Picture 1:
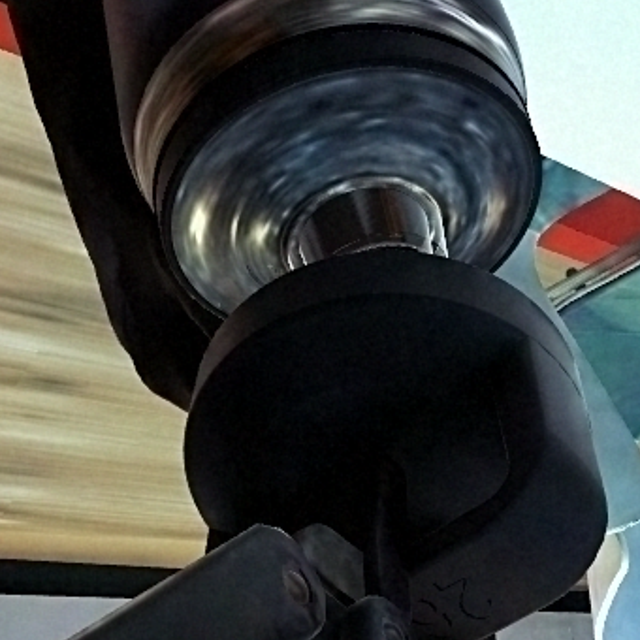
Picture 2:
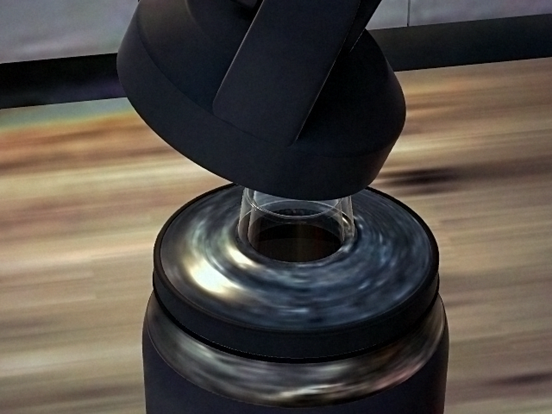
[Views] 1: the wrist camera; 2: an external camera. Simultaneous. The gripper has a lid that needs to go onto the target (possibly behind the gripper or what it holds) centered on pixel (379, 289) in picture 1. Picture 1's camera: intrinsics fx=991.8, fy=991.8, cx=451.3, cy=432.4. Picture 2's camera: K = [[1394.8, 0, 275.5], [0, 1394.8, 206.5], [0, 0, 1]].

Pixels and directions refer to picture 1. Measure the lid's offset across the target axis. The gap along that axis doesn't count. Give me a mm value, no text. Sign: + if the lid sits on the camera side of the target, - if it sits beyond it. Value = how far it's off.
-17.5
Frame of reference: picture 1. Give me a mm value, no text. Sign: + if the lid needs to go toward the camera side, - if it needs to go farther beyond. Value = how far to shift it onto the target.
17.5
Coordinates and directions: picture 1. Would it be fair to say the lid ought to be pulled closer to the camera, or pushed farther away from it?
pulled
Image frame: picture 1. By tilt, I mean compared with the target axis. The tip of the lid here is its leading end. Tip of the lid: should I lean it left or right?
Left.
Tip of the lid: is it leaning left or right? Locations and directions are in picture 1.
Right.
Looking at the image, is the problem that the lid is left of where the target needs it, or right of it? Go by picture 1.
It's left of it.
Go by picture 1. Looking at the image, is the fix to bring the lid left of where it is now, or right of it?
The fix is to bring it right.
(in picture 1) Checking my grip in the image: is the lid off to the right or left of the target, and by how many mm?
Left, 4.9 mm
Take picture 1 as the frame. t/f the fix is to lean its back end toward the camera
false
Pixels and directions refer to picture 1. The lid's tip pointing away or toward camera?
away
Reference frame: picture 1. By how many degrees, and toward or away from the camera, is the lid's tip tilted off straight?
22 degrees, away from the camera.
